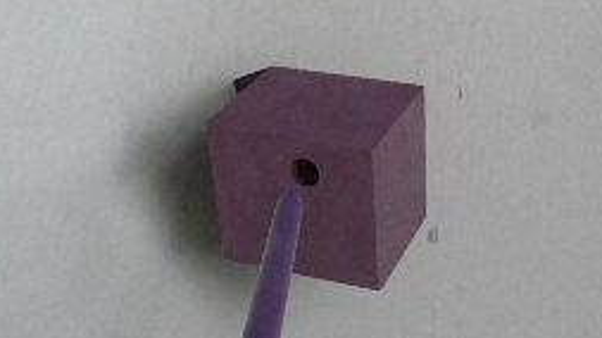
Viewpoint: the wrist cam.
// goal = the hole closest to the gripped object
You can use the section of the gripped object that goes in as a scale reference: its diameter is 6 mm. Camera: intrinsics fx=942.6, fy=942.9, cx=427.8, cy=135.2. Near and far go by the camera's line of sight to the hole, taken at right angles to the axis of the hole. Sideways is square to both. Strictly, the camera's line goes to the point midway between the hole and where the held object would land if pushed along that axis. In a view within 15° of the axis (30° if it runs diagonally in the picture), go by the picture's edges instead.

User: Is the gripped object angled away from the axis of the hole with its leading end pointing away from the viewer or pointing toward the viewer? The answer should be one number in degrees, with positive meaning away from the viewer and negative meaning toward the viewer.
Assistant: 25
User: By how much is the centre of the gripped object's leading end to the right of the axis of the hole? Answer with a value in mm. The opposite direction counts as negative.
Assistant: 0.6
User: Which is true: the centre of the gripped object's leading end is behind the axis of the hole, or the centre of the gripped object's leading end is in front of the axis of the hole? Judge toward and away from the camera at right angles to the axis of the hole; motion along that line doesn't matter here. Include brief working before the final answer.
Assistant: Leading end at [293, 188], hole at [304, 172]
Gap along the axis ≈ 12.4 mm
Pushed straight in, it lands at [315, 163]
Its miss has a component of 14.0 px toward the viewer
Scale that way ≈ 3.11 px/mm
Offset = 14.0 / 3.11 = 4.5 mm
Answer: in front
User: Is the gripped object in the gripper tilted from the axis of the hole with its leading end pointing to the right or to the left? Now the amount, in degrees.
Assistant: 9 deg left
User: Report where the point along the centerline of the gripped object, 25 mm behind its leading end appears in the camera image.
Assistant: [285, 224]
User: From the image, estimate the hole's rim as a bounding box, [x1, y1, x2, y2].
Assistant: [289, 158, 319, 186]
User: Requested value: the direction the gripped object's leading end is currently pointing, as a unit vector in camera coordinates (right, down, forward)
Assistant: [-0.07, -0.25, 0.97]
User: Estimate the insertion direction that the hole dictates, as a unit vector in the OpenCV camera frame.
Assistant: [0.32, -0.45, 0.84]
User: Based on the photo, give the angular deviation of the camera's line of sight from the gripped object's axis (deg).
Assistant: 18
